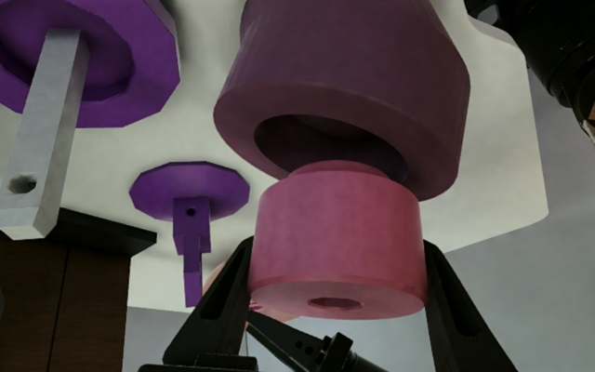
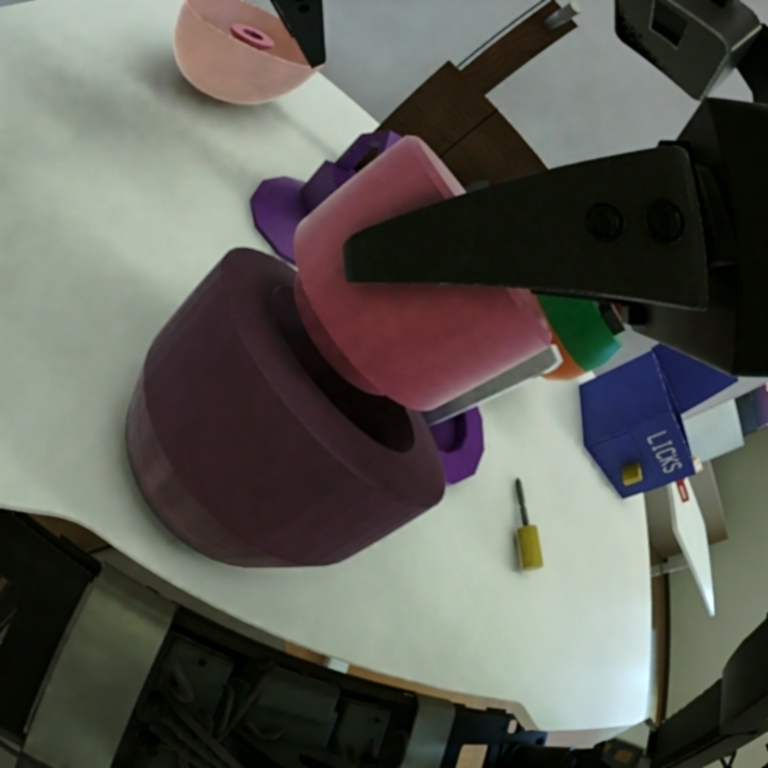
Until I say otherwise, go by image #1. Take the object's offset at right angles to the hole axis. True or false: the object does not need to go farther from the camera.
True
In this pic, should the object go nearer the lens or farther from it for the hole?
Nearer
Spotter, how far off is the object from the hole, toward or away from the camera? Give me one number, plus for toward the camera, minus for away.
-7 mm
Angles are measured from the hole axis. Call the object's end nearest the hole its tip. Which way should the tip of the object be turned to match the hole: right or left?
Right
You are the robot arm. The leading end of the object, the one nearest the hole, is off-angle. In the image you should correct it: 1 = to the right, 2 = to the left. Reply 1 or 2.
1
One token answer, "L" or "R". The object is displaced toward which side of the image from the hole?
R
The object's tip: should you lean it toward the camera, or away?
toward
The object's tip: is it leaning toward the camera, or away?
away
